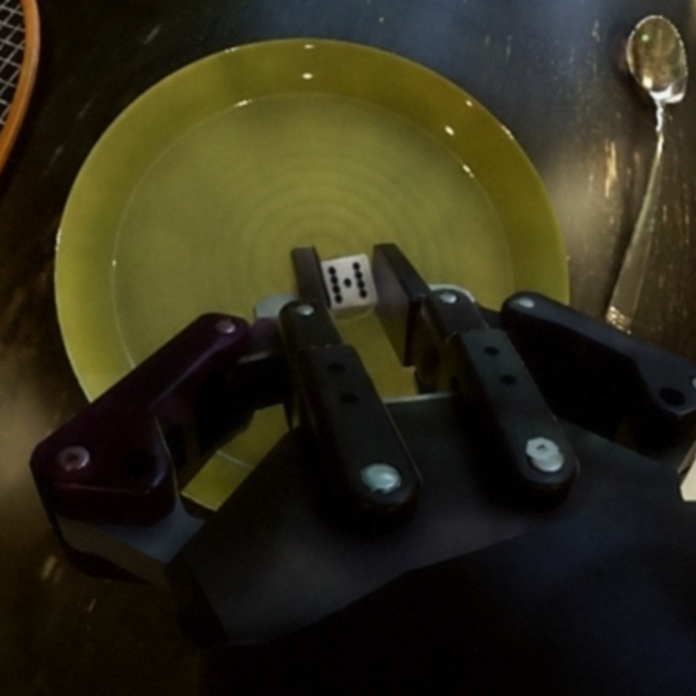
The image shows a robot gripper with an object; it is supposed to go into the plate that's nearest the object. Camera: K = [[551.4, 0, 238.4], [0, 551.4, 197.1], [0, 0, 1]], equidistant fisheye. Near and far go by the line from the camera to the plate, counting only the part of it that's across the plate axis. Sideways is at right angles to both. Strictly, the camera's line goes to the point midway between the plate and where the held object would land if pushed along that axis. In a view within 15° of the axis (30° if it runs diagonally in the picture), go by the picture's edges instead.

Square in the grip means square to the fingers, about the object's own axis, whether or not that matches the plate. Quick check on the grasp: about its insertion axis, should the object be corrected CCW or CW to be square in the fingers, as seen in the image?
CW
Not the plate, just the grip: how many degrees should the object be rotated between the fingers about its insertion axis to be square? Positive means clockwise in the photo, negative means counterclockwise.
8°
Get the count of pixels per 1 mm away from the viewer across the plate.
2.7
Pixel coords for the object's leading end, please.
(339, 298)
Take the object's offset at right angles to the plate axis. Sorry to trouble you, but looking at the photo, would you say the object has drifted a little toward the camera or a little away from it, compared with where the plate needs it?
toward
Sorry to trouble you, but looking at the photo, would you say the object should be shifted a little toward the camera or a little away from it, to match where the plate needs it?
away
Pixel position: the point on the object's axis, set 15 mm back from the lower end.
(347, 283)
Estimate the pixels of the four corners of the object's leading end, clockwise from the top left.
(309, 279), (357, 270), (369, 316), (320, 326)
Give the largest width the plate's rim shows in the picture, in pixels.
495 px
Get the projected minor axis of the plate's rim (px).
466 px
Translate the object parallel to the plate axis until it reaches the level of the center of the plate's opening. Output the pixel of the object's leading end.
(338, 300)
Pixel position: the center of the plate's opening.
(326, 248)
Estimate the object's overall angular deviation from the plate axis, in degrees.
1°
